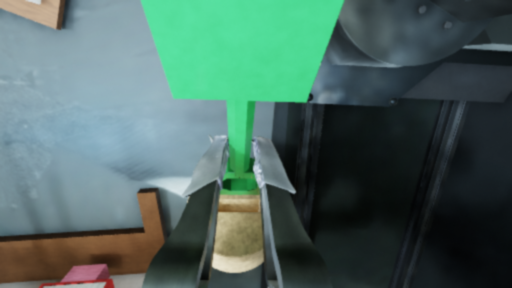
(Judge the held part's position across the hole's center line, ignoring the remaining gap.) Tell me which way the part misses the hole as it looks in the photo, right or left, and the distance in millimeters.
Right, 2.6 millimeters
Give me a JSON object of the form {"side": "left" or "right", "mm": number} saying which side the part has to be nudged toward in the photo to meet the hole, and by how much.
{"side": "left", "mm": 2.6}
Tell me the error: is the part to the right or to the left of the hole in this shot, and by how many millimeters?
To the right, 2.6 millimeters
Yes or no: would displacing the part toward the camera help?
Yes
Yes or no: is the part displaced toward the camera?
No
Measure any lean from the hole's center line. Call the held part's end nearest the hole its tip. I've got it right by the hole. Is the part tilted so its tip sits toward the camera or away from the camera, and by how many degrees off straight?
Tip away from the camera, 11°
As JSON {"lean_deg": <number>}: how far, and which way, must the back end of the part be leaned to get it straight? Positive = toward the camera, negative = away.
{"lean_deg": -11}
